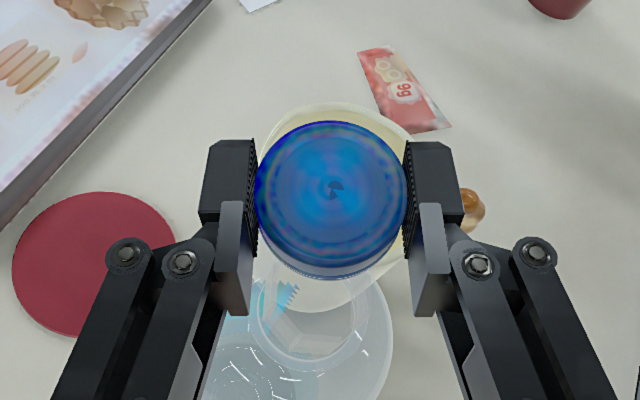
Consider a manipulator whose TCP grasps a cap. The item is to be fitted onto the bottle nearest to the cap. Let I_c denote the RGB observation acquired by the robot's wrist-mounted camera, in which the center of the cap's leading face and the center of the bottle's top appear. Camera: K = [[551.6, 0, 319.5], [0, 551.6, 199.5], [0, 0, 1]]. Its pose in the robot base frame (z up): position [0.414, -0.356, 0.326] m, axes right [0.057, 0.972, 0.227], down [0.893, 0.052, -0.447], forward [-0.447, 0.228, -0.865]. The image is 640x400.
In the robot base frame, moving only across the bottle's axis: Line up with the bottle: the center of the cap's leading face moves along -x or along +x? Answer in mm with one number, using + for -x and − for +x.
-13.4
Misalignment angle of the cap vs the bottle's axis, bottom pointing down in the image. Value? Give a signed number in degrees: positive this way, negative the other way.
-10.4
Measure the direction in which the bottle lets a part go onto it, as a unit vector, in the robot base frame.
[0.00, 0.00, -1.00]
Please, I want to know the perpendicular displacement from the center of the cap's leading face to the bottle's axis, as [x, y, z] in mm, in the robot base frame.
[13.4, 1.3, 0.0]
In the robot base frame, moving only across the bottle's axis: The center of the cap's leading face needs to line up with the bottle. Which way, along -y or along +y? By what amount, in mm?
1.3 mm +y
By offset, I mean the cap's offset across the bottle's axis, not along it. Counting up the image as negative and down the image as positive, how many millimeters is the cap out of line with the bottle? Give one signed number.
-13.3 mm
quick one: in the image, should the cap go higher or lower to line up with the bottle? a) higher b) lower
b
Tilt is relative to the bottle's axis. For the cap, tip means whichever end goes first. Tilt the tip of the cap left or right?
Left
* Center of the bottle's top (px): [322, 289]
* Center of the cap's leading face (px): [328, 212]
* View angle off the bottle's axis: 22.4 deg
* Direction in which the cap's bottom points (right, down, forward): [-0.01, 0.29, 0.96]
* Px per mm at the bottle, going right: 4.1
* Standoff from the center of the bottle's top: 15.1 mm
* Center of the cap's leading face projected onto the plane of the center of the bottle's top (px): [314, 238]
